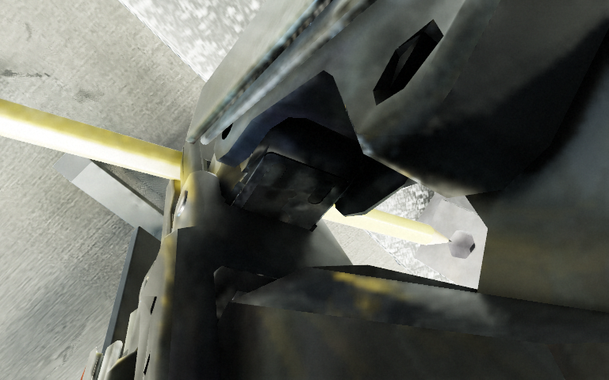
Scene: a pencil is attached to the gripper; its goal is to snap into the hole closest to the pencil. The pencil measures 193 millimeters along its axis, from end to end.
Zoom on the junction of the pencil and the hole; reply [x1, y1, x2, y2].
[400, 200, 510, 310]
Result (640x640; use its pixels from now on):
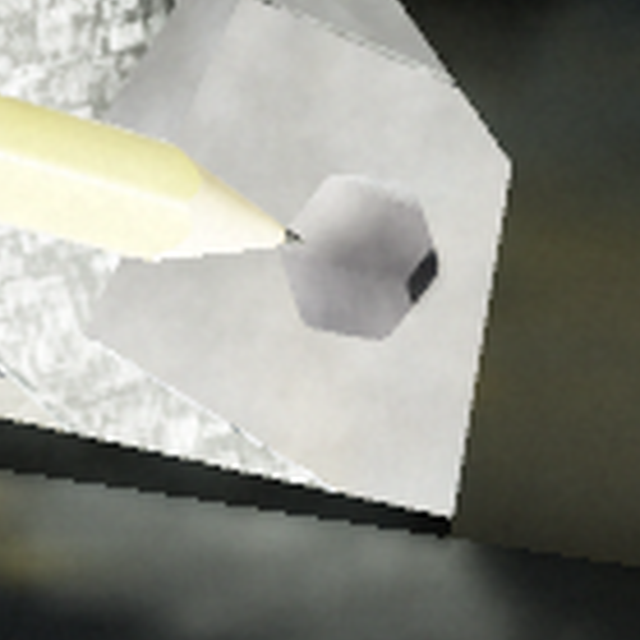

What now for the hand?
Tilt the pencil's tail end 6.8° to the near side, pivoting on its leading end. Shift the pencil 3 mm to the near side. Then push it straight in.

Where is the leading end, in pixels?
(304, 242)

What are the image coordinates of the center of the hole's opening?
(357, 256)

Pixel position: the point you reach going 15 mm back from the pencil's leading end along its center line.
(152, 200)

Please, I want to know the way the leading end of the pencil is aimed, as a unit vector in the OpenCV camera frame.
[0.82, 0.24, 0.52]

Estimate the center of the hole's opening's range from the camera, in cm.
18.3 cm

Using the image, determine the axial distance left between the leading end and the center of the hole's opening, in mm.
2

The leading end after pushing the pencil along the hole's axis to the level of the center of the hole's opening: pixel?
(317, 246)
